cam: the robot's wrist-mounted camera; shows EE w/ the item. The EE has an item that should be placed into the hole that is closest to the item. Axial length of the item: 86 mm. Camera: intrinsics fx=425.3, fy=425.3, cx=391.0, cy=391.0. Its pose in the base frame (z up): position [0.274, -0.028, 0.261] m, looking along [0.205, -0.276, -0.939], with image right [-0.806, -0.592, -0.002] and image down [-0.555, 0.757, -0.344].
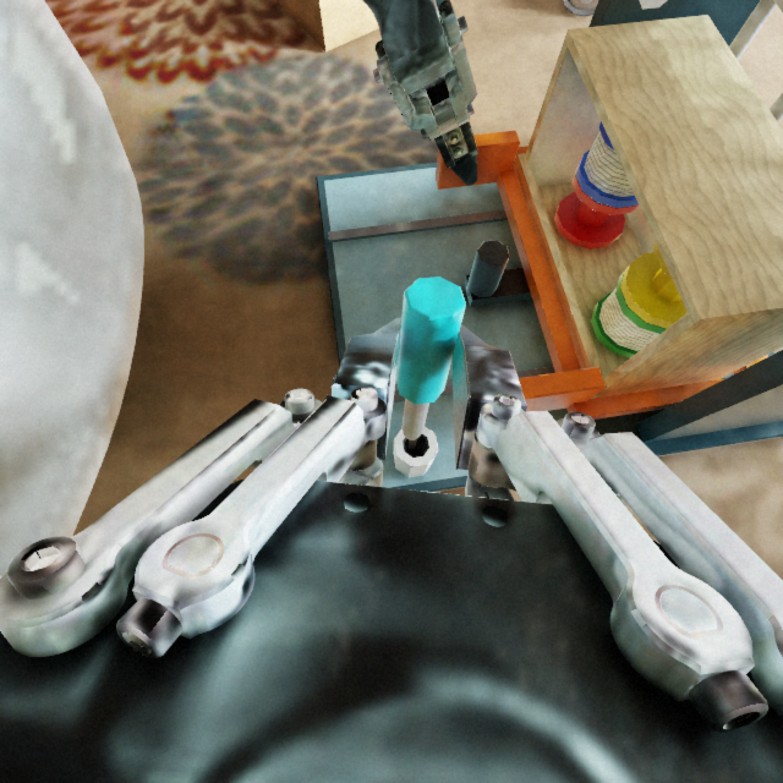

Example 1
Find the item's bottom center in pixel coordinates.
[411, 435]

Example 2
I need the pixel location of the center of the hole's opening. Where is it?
[415, 444]

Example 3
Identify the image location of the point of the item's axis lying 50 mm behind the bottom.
[422, 370]

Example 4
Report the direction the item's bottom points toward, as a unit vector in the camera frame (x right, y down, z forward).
[-0.04, 0.55, 0.83]

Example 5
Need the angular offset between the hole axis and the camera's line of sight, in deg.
13 degrees

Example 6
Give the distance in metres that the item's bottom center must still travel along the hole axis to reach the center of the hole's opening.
Can't tell exactly when looking along the axis: roughly 0.0120 to 0.0350 m. A look from the side would settle it.

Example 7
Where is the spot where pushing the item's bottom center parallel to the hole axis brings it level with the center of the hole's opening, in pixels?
[409, 448]

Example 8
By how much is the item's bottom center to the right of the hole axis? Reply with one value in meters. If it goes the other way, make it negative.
-0.0035

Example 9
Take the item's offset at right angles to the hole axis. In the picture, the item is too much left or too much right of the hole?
Too much left

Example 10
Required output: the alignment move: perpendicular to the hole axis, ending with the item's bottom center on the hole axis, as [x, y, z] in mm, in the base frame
[-1.5, -3.8, 0.0]

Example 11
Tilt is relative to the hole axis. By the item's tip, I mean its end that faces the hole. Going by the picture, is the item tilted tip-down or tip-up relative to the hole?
tip-down

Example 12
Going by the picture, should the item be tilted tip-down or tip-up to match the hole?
tip-up

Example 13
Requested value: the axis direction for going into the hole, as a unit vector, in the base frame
[0.00, 0.00, -1.00]

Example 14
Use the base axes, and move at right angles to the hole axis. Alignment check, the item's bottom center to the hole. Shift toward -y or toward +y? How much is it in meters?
-y, 0.0038 m

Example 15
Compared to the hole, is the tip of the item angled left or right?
Left.

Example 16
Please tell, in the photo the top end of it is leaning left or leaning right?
right

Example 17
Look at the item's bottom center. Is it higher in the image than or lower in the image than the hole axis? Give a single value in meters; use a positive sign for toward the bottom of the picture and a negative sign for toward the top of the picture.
+0.0022

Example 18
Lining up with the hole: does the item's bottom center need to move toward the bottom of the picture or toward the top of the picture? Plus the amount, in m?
up, 0.0022 m

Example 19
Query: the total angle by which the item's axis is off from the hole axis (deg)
14 degrees
